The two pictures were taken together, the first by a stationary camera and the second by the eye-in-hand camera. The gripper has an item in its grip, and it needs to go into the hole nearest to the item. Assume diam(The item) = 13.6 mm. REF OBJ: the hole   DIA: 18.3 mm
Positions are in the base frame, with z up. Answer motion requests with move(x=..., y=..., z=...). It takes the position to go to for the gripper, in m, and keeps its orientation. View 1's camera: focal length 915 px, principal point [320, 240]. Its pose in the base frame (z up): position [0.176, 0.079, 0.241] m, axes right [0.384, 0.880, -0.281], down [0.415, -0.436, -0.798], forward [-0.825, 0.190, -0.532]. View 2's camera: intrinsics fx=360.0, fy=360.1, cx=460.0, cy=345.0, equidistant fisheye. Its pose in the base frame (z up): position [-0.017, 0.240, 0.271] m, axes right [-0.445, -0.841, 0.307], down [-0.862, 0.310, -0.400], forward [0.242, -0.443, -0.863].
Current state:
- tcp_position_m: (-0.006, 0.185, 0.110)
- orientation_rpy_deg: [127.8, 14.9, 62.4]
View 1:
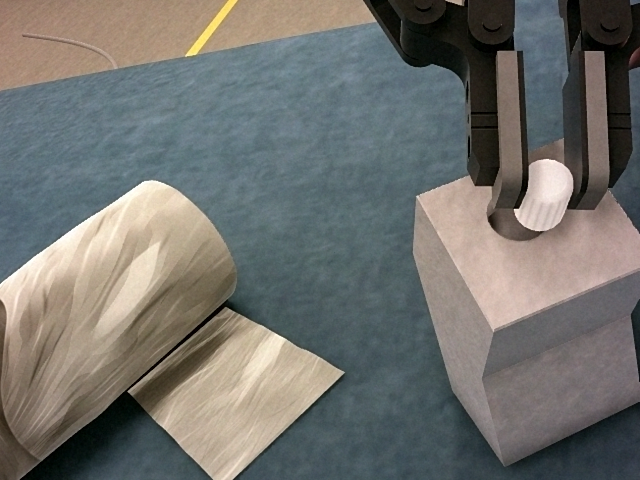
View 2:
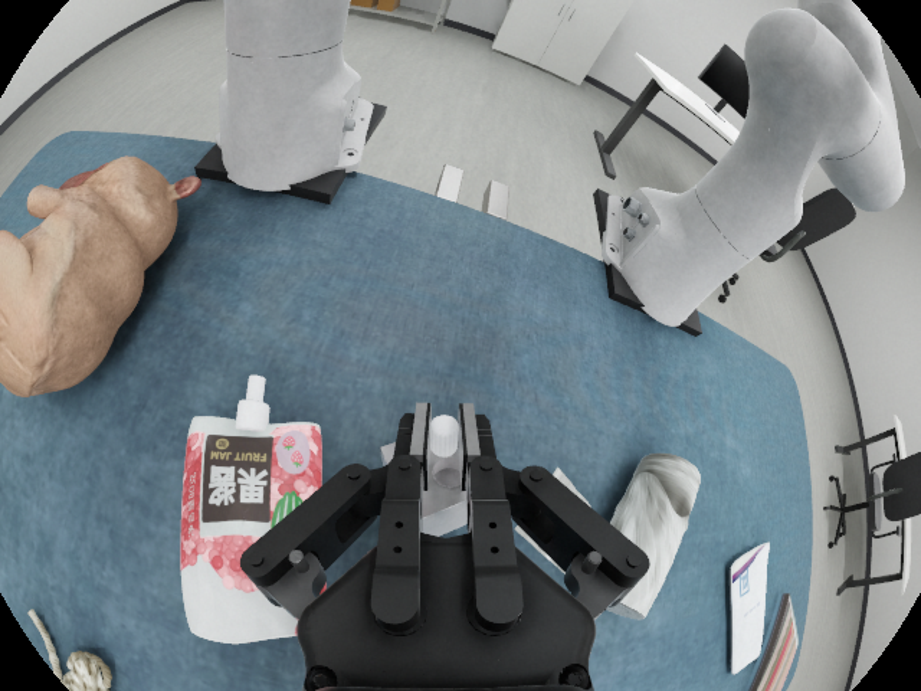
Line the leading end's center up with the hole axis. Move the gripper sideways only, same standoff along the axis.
move(x=-0.013, y=0.186, z=0.114)
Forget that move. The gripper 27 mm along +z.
move(x=-0.006, y=0.185, z=0.137)
